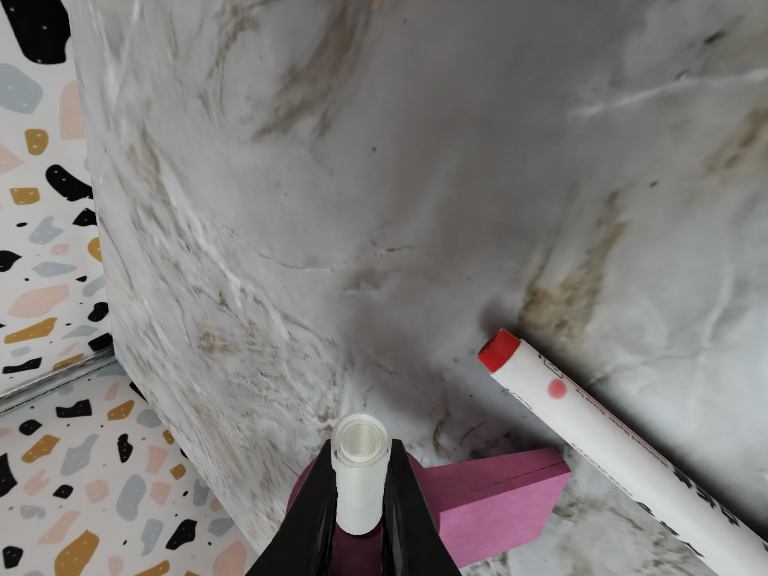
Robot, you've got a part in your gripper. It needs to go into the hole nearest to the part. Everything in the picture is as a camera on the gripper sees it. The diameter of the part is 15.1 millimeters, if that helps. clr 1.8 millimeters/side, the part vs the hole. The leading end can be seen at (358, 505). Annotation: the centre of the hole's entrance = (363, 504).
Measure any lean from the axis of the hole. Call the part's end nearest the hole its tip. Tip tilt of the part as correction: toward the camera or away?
As correction, the tip should be tilted 6° toward the camera.

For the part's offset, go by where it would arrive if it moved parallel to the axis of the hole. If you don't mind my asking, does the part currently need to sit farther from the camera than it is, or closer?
farther

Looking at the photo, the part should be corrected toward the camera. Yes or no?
No
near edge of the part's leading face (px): (358, 535)
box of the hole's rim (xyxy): [333, 474, 393, 538]
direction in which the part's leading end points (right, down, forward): [-0.06, 0.83, 0.55]
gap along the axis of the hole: 2.3 mm
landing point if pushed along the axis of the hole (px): (358, 509)
